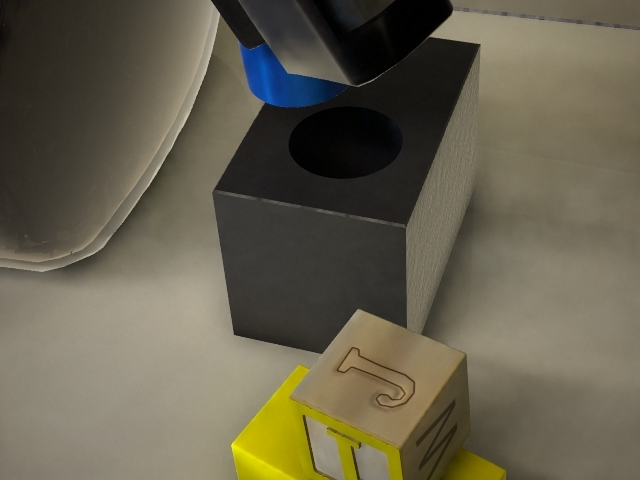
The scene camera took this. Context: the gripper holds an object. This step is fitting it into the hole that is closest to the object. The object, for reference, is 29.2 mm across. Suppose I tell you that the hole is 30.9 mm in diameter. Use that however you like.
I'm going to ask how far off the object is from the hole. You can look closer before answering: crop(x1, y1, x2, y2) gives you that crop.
crop(170, 0, 470, 300)
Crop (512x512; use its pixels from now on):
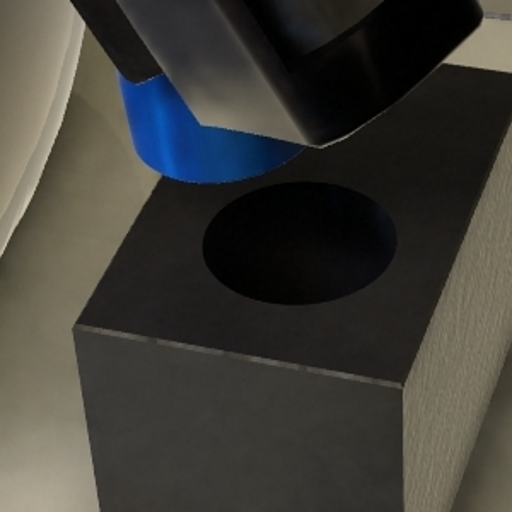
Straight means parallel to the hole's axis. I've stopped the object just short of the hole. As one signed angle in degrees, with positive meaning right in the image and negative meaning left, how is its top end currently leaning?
-5°
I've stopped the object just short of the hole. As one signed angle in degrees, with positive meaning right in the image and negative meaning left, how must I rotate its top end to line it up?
5°
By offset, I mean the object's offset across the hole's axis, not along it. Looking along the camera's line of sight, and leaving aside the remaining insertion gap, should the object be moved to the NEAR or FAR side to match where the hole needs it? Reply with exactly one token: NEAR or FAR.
NEAR
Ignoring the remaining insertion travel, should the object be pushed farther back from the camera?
No.
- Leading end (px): x=227, y=126
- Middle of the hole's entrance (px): x=299, y=241
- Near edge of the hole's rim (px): x=304, y=305
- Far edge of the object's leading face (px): x=224, y=72
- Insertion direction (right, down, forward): [0.05, 0.72, 0.69]
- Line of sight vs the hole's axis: 51°
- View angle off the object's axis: 55°
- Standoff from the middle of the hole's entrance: 21 mm
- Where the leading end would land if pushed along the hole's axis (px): x=235, y=234
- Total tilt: 5°
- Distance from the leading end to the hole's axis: 10 mm
